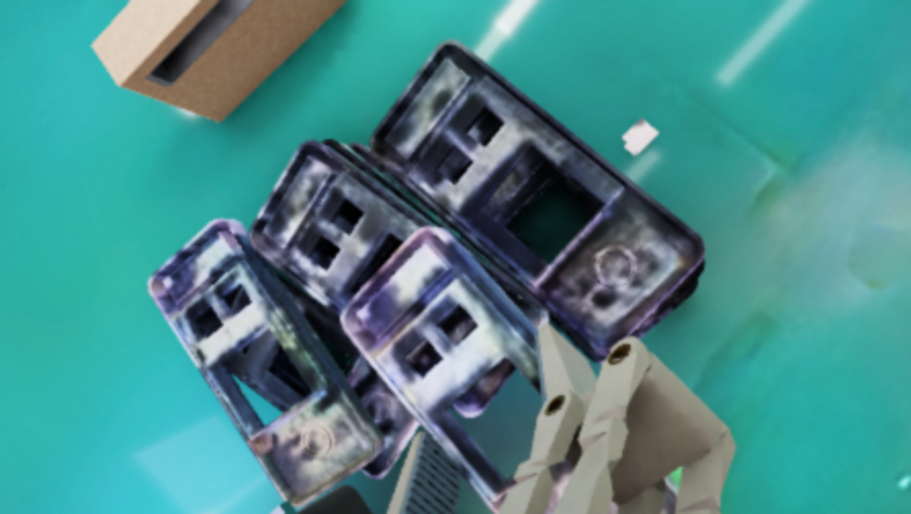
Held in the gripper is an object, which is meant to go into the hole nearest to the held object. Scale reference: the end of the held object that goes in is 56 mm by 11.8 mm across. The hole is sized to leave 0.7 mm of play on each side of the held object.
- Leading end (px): [385, 269]
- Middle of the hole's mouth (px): [204, 34]
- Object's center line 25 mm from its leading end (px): [427, 317]
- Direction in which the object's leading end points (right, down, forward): [-0.65, -0.74, 0.17]
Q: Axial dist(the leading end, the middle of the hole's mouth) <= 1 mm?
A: No
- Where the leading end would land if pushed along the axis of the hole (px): [201, 3]
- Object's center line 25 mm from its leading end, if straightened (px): [422, 322]
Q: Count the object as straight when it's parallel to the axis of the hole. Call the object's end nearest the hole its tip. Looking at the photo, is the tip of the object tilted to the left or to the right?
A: To the left.
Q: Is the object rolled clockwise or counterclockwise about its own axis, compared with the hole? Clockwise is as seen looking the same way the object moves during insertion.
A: Counterclockwise
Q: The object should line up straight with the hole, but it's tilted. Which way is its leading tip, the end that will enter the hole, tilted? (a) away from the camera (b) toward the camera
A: a
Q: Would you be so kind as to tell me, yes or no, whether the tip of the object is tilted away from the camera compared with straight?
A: Yes
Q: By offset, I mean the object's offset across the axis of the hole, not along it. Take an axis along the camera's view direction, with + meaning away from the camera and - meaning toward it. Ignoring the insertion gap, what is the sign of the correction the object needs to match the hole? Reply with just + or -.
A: +
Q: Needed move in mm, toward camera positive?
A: -15.1 mm
